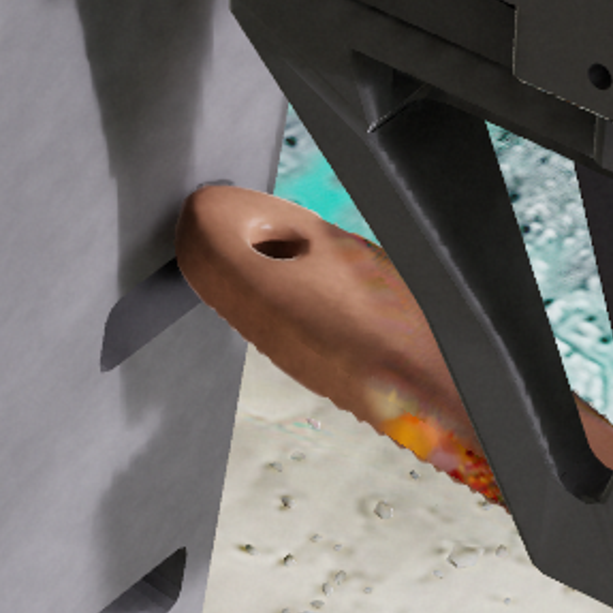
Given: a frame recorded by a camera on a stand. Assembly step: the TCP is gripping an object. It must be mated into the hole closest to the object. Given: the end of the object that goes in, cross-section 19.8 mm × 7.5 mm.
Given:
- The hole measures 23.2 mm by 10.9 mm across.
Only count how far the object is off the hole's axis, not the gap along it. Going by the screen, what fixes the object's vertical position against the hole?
Bring it lower

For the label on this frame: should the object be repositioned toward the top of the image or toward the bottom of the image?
Bottom

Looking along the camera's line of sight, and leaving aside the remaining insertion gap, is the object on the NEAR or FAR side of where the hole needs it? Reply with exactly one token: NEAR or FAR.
NEAR

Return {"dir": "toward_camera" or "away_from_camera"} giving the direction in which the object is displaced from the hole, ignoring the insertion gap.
{"dir": "toward_camera"}

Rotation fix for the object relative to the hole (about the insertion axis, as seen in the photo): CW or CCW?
CCW

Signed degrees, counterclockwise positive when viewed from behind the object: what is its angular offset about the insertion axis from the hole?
-8
